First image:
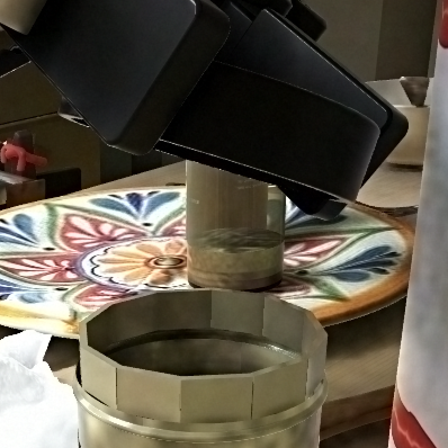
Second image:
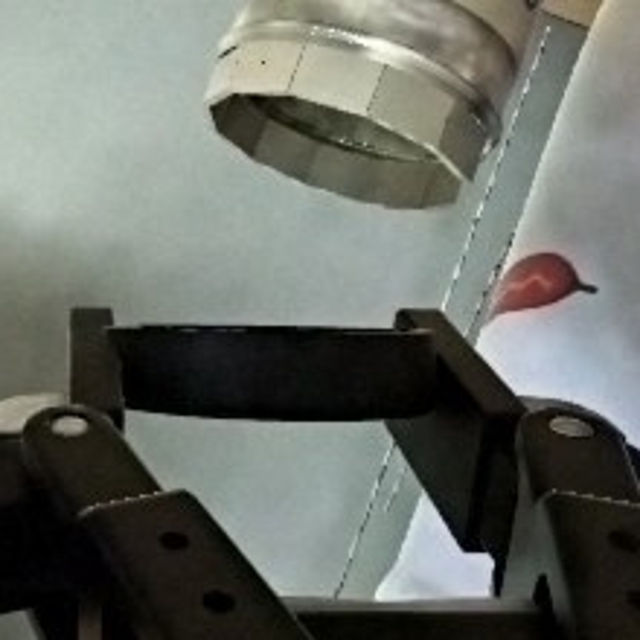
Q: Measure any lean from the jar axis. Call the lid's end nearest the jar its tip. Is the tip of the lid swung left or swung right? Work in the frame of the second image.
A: It's swung left.
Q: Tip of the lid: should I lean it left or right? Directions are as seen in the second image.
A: Right.
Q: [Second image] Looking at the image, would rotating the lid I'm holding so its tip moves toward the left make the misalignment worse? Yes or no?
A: Yes
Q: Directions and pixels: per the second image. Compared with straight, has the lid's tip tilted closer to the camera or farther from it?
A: Closer to the camera.
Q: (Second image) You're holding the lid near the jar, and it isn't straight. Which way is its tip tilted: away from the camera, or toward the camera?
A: toward
